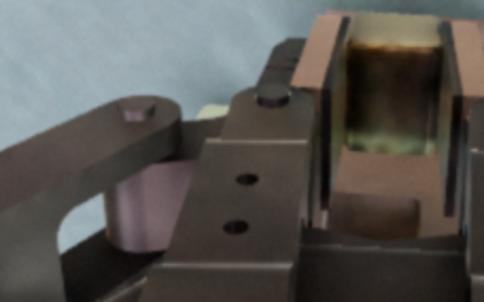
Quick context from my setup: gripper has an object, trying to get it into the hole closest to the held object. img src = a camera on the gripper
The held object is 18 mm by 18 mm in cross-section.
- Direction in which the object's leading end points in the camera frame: [-0.04, 0.92, 0.38]
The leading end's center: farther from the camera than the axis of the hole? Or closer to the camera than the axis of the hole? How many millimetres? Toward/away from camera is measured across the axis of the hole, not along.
3 mm closer
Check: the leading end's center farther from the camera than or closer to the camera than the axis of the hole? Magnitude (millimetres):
3 mm closer
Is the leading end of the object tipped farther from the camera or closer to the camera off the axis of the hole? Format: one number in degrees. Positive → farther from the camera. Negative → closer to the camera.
1
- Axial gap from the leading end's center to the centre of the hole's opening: 23 mm
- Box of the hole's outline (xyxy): [317, 191, 421, 253]
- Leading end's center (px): (390, 133)
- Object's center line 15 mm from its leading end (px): (394, 66)
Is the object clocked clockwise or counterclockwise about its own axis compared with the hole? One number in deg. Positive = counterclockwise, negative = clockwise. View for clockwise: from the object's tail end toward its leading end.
-1
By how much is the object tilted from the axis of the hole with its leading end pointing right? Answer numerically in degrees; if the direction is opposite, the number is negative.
1
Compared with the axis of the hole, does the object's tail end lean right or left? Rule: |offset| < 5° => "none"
none
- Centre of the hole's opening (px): (372, 220)
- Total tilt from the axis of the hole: 1°
